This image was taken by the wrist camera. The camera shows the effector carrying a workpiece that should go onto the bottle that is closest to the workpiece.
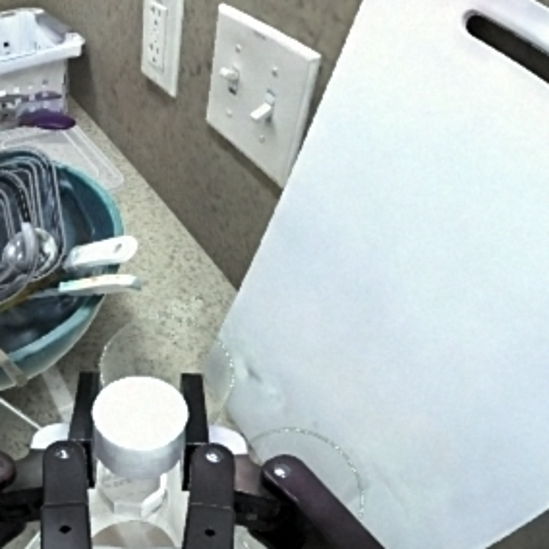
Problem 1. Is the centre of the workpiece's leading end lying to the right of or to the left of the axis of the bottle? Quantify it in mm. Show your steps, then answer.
Bottom at (139, 442), bottle at (132, 474)
Gap along the axis ≈ 10.9 mm
Pushed straight on, it lands at (138, 454)
Its miss has a component of 5.2 px to the right
Scale that way ≈ 2.86 px/mm
Offset = 5.2 / 2.86 = 1.8 mm
Answer: 1.8 mm right
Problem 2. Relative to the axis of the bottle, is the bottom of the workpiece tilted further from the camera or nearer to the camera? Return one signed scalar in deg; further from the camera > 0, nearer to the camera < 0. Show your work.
Bottom at (139, 442)
10 mm back along its center line: (139, 424)
If it were straight, that would be at (139, 429)
The difference has a component of 5.1 px further from the camera
At about 2.79 px/mm, that's 5.1 / 2.79 = 1.8 mm
Its rear end leans asin(1.8 / 10) = 10° that way, so its bottom points nearer to the camera
Answer: -10
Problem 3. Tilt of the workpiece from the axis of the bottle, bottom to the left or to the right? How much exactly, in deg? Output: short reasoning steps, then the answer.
Bottom at (139, 442)
10 mm back along its center line: (139, 424)
If it were straight, that would be at (139, 429)
The difference has a component of 0.3 px to the left
At about 3.13 px/mm, that's 0.3 / 3.13 = 0.1 mm
Its rear end leans asin(0.1 / 10) = 1° that way, so its bottom points to the right
Answer: 1° right
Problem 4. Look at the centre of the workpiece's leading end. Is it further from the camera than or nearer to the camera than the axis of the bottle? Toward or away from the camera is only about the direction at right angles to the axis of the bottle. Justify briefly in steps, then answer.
Bottom at (139, 442), bottle at (132, 474)
Gap along the axis ≈ 10.9 mm
Pushed straight on, it lands at (138, 454)
Its miss has a component of 19.9 px further from the camera
Scale that way ≈ 2.61 px/mm
Offset = 19.9 / 2.61 = 7.6 mm
Answer: further
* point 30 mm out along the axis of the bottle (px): (133, 438)
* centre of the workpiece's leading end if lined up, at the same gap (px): (132, 462)
